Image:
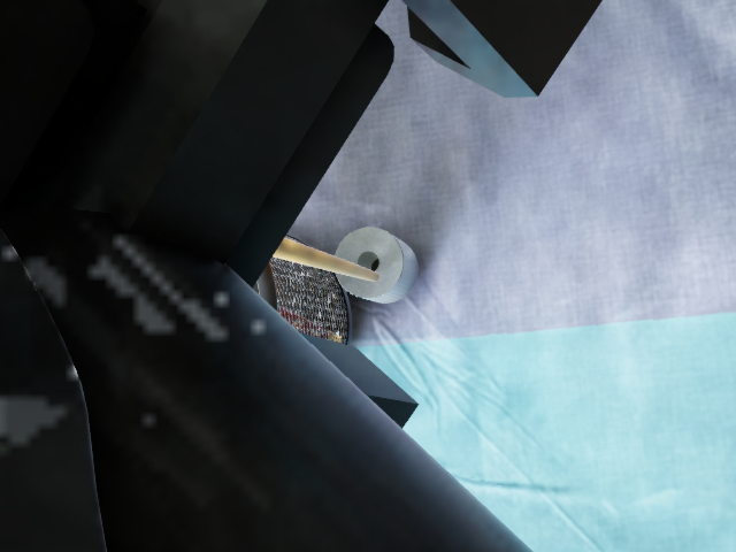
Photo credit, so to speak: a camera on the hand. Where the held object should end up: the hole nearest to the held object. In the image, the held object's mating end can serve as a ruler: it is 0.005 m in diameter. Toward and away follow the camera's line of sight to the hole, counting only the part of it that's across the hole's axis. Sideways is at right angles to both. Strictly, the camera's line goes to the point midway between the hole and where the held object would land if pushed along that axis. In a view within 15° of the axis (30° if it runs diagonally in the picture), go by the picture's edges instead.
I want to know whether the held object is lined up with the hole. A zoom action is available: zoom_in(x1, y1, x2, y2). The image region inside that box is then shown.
zoom_in(310, 220, 430, 340)
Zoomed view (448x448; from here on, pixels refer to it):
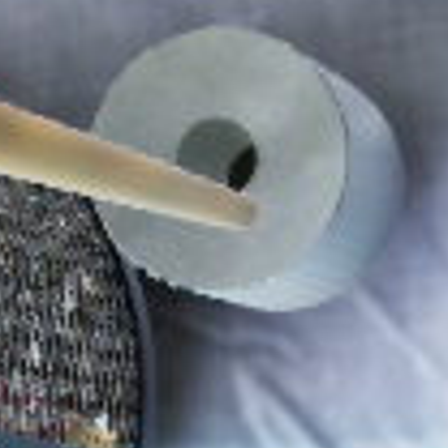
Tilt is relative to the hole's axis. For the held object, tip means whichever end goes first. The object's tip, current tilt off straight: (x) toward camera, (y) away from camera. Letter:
x
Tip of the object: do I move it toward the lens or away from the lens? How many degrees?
Away from the lens, 11°
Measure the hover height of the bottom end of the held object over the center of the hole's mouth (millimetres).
5 mm
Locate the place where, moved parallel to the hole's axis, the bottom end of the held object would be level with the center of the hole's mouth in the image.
(255, 217)
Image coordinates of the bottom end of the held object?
(243, 213)
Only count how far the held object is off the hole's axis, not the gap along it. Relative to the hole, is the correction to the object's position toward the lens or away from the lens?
Away from the lens
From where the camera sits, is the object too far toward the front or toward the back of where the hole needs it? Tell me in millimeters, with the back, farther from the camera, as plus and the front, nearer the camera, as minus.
-6 mm
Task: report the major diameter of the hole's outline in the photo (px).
84 px
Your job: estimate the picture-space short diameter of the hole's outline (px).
80 px
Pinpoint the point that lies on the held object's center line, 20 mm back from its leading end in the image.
(157, 186)
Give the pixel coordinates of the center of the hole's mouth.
(216, 158)
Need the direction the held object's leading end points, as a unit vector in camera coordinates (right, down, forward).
[0.43, 0.13, 0.89]
